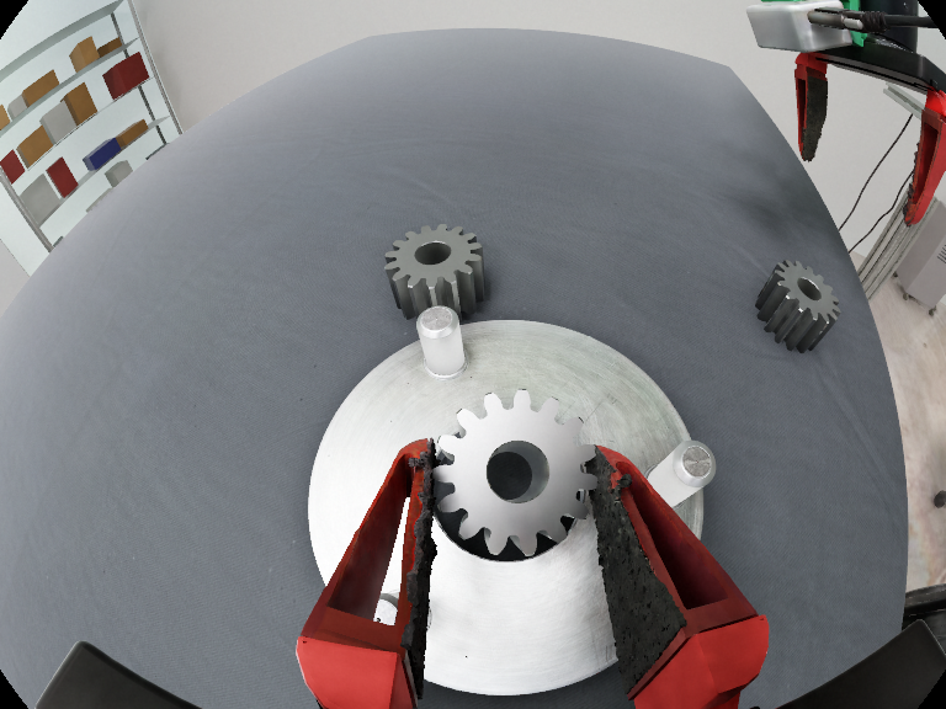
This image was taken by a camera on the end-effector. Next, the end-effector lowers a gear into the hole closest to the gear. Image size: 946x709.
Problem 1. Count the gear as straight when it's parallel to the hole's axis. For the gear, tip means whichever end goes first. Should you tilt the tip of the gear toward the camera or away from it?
toward

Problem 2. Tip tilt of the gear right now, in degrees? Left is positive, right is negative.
+5.7°

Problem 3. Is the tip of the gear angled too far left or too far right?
Too far left

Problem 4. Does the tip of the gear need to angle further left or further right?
Further right
